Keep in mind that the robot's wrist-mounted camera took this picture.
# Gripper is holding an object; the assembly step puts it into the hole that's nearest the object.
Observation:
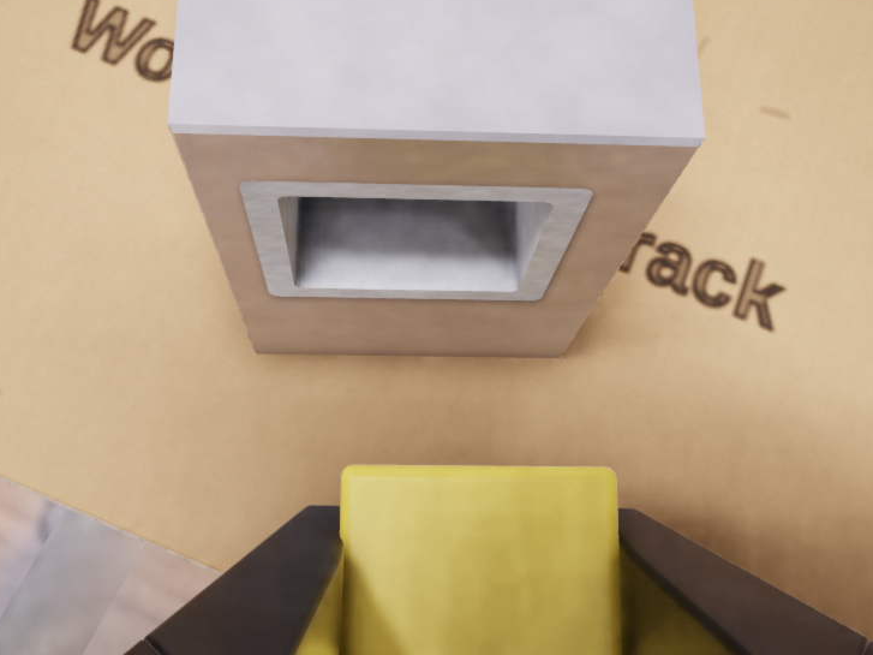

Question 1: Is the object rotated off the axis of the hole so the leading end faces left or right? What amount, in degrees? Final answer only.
Right, 1°
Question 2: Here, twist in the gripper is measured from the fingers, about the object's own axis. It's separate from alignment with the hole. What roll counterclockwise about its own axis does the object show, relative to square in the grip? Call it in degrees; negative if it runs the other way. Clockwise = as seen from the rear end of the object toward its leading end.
2
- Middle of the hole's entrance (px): (411,249)
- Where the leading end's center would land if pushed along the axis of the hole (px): (468,250)
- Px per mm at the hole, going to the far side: 3.3
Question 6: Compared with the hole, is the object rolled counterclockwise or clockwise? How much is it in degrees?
Counterclockwise, 2°
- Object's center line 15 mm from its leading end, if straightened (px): (473,626)
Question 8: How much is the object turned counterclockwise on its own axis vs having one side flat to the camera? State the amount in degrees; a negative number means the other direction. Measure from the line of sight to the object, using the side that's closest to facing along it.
-3
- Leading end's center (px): (471,474)
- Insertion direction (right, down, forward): [0.00, -0.95, 0.31]
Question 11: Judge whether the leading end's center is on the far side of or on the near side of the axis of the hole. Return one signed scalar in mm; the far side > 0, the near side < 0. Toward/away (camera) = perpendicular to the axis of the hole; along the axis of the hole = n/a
0
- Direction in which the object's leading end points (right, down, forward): [0.01, -0.98, 0.22]
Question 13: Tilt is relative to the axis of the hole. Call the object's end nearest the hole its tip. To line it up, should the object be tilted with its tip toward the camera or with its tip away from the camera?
Tilt it 5° with its tip away from the camera.
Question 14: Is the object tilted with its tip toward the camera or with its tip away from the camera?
It's tilted 5° with its tip toward the camera.
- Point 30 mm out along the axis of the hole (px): (409,525)
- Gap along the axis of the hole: 25 mm
